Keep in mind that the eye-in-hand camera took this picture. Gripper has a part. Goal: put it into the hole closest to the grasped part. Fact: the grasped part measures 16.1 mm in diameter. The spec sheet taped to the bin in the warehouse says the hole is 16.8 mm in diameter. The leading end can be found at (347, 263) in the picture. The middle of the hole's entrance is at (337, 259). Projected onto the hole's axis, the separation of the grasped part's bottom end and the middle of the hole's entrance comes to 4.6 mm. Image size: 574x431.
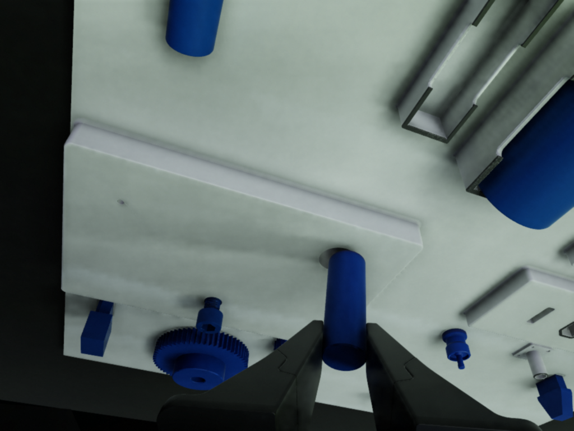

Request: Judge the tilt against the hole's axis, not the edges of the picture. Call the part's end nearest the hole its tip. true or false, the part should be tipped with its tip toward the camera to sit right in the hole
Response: true

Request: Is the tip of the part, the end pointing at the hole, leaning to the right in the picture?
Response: Yes

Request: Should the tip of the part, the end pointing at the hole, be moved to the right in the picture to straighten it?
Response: No

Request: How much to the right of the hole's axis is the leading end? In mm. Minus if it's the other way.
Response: 4

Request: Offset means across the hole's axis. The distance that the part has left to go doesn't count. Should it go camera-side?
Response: No.

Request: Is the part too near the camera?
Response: Yes

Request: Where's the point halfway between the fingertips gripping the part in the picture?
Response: (345, 329)

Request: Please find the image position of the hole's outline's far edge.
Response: (338, 270)

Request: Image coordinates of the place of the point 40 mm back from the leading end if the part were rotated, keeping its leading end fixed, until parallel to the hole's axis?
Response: (352, 347)

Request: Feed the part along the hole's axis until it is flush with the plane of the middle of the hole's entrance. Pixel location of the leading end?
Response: (346, 254)

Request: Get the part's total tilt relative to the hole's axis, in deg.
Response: 11 degrees
